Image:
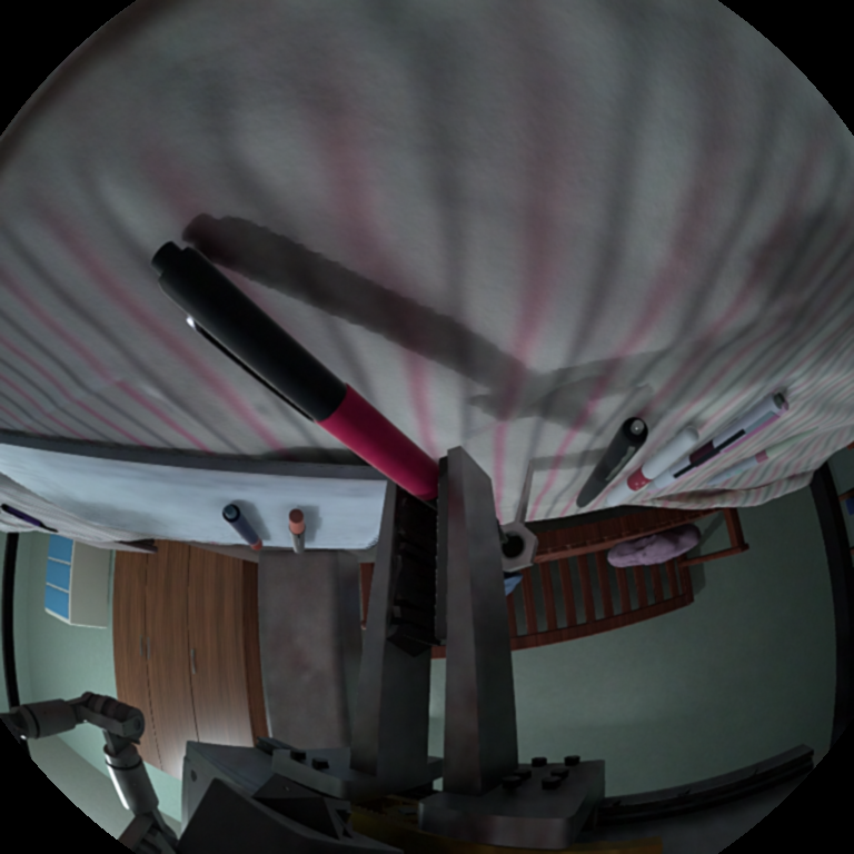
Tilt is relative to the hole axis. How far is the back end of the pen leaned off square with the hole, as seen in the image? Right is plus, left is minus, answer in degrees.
-15°
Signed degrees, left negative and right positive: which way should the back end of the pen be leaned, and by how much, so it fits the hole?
+15°
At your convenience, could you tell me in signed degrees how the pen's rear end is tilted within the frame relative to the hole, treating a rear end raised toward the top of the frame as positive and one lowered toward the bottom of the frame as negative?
+13°
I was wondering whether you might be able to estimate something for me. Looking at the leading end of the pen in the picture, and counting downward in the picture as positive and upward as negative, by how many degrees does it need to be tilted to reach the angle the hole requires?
-13°
